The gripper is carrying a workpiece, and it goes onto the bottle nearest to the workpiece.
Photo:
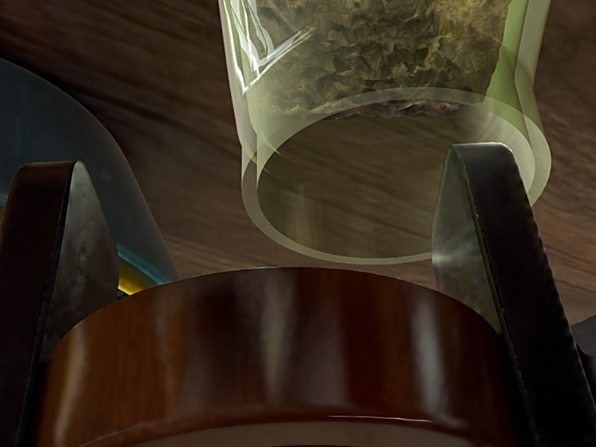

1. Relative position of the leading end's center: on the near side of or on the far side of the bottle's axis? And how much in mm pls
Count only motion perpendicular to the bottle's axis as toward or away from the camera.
4.8 mm to the near side

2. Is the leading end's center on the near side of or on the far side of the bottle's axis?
Near side

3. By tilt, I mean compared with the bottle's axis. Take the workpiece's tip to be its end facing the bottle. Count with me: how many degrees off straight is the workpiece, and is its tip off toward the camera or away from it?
6 degrees, away from the camera.

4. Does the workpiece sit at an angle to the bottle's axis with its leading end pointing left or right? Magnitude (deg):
1° left

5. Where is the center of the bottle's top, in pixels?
(394, 191)

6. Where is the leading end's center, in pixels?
(283, 390)

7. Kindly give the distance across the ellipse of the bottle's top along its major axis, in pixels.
310

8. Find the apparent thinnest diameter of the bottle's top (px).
175

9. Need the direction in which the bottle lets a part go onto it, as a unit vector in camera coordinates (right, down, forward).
[-0.05, -0.84, 0.55]

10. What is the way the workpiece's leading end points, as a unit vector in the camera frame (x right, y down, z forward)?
[-0.07, -0.78, 0.63]

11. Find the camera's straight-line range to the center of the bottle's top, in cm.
9.2 cm

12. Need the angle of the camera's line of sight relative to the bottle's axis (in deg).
56

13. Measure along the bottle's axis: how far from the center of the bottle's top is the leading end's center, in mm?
26.3 mm

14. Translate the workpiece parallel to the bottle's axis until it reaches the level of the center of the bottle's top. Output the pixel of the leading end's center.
(278, 177)

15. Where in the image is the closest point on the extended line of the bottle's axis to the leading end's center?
(421, 395)
